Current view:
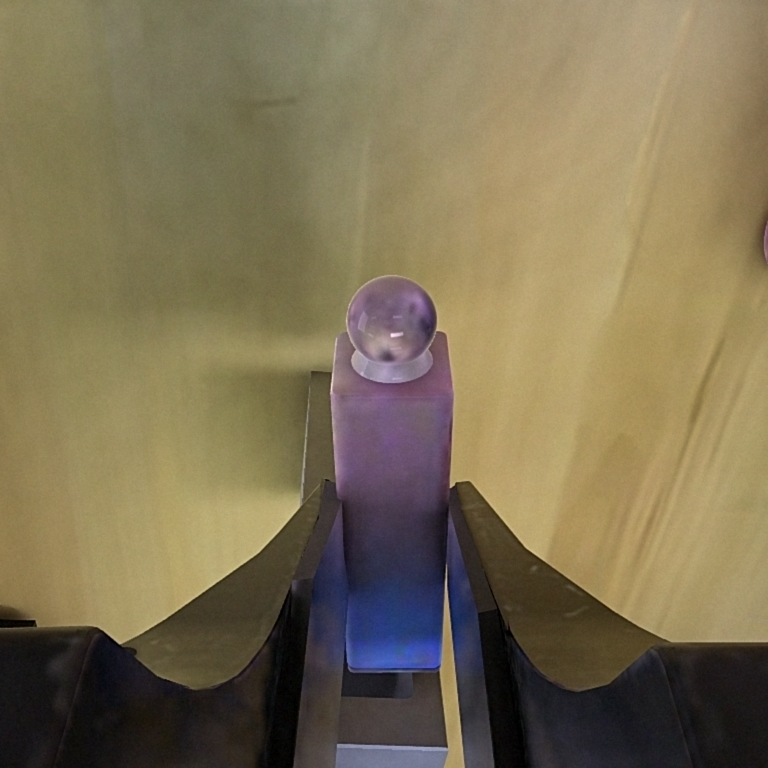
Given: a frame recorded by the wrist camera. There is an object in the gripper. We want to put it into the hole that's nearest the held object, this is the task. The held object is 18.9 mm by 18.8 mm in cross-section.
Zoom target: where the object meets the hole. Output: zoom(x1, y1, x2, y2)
zoom(130, 280, 590, 740)
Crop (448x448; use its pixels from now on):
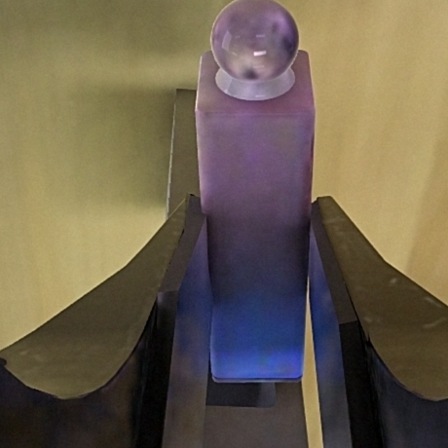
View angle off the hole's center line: 37°
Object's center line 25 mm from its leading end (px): [256, 263]
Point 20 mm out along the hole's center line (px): [240, 306]
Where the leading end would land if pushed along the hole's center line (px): [251, 372]
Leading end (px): [257, 345]
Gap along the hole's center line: 9.5 mm

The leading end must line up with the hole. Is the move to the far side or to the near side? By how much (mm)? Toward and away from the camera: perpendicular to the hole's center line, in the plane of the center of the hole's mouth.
Far side, 0.2 mm

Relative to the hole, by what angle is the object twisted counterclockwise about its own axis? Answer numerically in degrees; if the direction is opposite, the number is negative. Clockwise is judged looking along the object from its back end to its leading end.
-2

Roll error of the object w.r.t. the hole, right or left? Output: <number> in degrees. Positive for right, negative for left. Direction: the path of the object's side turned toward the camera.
-2
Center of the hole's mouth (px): [229, 367]

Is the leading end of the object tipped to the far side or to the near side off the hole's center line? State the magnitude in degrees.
Far side, 2°

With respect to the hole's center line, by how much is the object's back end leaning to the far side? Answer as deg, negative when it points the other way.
-2
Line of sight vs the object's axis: 38°
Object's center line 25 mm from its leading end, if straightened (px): [273, 263]
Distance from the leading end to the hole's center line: 5.0 mm
